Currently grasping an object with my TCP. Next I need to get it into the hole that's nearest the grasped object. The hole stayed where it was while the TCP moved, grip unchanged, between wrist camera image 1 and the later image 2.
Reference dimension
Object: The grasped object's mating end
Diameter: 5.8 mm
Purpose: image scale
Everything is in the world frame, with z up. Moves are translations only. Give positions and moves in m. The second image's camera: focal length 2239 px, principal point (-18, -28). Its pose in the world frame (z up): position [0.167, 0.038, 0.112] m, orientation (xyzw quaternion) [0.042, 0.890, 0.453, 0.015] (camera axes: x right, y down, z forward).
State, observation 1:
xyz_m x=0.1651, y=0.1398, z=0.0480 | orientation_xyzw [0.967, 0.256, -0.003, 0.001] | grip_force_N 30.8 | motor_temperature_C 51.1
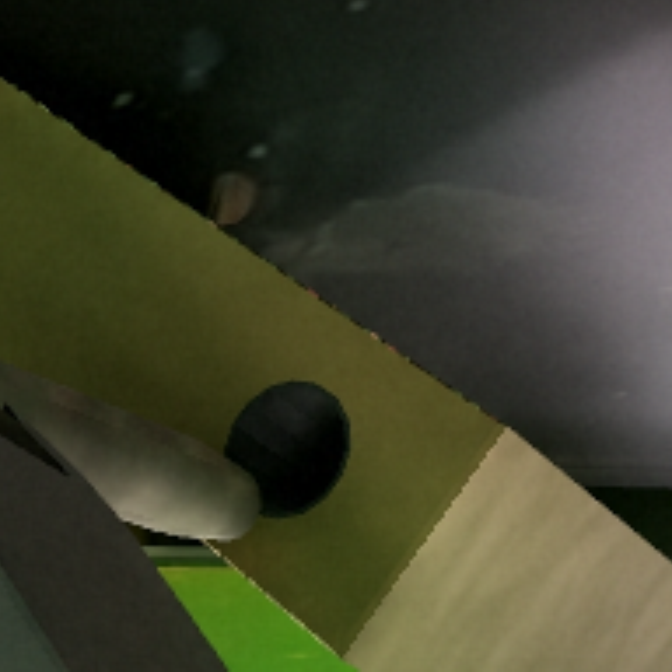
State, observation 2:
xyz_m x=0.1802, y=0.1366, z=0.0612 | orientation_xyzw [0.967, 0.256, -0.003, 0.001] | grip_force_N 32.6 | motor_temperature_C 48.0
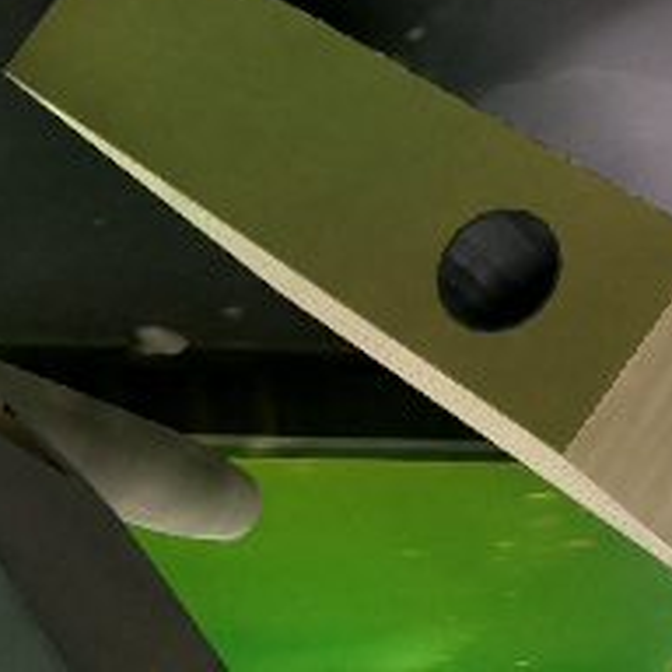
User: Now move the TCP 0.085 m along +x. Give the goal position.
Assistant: x=0.2652, y=0.1366, z=0.0612
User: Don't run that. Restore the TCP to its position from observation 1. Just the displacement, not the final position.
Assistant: x=-0.0151, y=0.0032, z=-0.0132
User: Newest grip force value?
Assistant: 32.6 N
